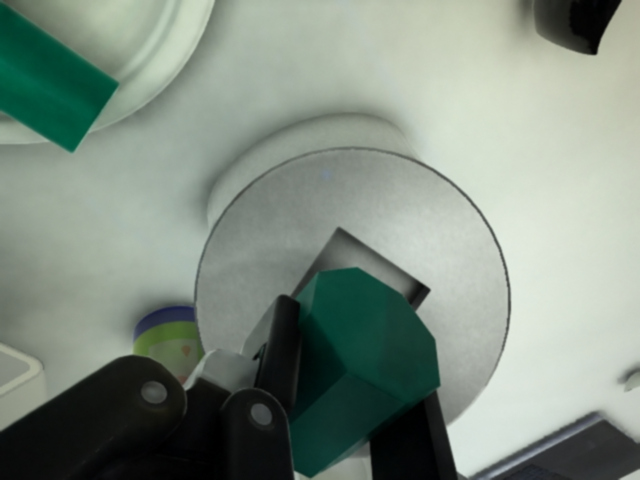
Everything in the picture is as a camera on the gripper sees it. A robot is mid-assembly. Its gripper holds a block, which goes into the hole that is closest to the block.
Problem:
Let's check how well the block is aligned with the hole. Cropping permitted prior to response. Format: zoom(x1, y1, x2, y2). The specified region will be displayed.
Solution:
zoom(170, 90, 560, 480)
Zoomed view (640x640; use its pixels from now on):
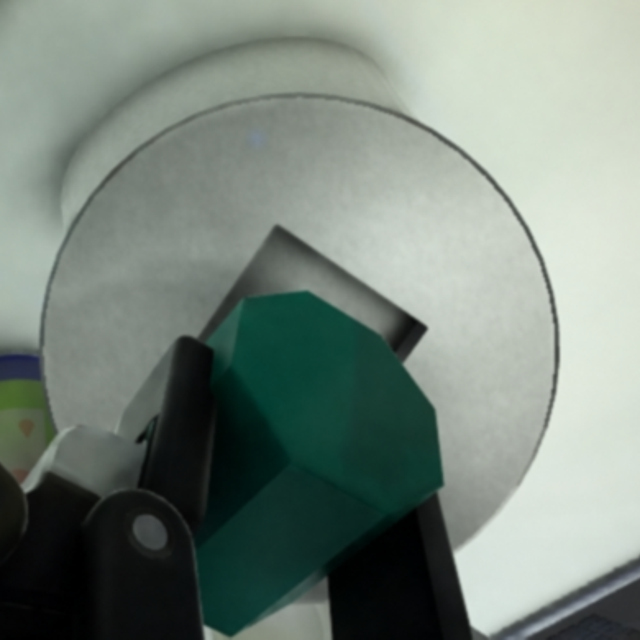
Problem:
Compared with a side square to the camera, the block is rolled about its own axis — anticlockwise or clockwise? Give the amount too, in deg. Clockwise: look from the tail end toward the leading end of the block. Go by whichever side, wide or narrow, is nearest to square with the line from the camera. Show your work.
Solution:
Across its leading end, its midline runs from (236, 356) to (320, 403)
Square to the camera, that would run from (228, 373) to (329, 386)
So it's rolled about 29° clockwise
So: 29° clockwise
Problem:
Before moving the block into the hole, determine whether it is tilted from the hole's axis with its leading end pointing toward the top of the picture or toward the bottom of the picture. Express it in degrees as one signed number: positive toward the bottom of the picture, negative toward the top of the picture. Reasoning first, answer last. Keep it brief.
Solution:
Leading end at (278, 380)
30 mm back along its center line: (262, 514)
If it were straight, that would be at (278, 431)
The difference has a component of 92.0 px toward the bottom of the picture
At about 6.47 px/mm, that's 92.0 / 6.47 = 14.2 mm
Its tail end leans asin(14.2 / 30) = 28° that way, so its leading end points toward the top of the picture
So: -28
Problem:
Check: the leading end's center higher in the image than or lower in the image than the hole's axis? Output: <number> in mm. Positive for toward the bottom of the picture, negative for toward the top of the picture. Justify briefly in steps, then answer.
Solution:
Leading end at (278, 380), hole at (296, 356)
Gap along the axis ≈ 22.0 mm
Pushed straight in, it lands at (278, 354)
Its miss has a component of 1.8 px toward the top of the picture
Scale that way ≈ 4.66 px/mm
Offset = 1.8 / 4.66 = 0.4 mm
So: -0.4
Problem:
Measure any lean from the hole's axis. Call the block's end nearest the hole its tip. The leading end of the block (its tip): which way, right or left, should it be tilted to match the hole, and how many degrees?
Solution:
Left, 5°
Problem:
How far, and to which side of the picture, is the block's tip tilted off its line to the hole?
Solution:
5° to the right
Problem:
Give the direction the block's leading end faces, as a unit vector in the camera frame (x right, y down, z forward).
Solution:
[0.11, -0.55, 0.83]
